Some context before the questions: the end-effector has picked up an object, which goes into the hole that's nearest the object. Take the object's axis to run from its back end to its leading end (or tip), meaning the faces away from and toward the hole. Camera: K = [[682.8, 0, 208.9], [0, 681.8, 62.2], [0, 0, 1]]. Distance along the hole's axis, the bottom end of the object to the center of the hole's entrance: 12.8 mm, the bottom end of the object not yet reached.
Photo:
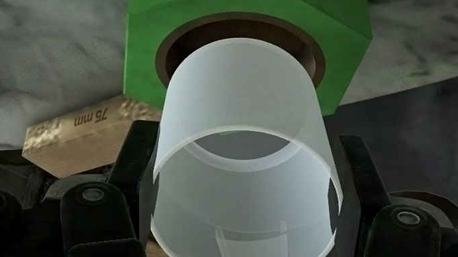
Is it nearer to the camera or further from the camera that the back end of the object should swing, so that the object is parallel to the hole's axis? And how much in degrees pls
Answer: 26° further
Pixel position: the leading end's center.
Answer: [241, 104]
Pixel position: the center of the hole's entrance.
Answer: [240, 69]
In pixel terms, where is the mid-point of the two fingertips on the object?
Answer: [243, 159]
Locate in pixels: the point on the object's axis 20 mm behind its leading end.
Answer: [241, 142]
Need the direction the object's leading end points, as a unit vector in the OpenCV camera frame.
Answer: [0.04, -0.46, 0.89]
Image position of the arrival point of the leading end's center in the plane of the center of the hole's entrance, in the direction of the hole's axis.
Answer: [241, 69]
